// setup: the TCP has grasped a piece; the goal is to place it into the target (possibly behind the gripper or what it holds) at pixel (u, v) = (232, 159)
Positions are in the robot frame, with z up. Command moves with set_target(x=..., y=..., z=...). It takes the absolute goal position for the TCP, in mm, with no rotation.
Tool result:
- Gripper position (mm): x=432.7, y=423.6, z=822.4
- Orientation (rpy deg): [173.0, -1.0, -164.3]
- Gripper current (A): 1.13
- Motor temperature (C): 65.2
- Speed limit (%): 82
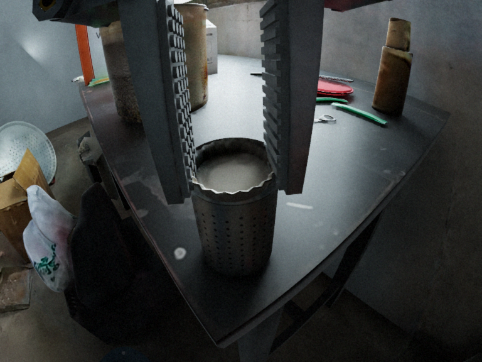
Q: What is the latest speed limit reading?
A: 82%
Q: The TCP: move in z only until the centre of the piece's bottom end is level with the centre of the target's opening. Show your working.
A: Now at x=432.7, y=423.6, z=822.4
Move by x=0.0, y=0.0, z=-1.3
x: 432.7 + 0.0 = 432.7
y: 423.6 + 0.0 = 423.6
z: 822.4 - 1.3 = 821.1
Answer: set_target(x=432.7, y=423.6, z=821.1)
